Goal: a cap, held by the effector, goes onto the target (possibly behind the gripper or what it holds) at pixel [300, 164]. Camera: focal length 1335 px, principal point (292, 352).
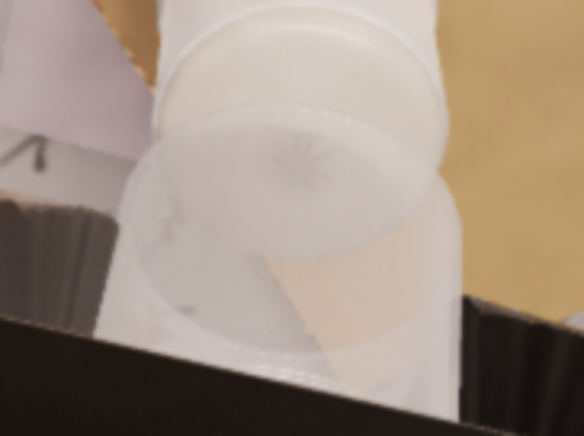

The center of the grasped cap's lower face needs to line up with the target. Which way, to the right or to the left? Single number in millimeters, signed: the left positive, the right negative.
-1.0
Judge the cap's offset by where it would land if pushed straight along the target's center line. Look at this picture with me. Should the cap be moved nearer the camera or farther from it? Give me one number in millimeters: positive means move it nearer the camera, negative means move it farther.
+3.7 mm
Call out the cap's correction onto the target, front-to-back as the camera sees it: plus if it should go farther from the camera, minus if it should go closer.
-3.7 mm
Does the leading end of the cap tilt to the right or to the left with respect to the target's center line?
right
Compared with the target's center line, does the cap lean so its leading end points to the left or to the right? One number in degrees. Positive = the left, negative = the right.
-5
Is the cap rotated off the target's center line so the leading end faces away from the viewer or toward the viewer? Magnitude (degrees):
toward, 4 degrees
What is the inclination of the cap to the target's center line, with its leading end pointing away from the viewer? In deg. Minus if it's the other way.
-4
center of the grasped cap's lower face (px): (289, 240)
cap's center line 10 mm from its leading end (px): (278, 334)
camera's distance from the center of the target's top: 10.4 cm
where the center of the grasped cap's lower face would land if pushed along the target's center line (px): (289, 204)
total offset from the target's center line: 3.9 mm
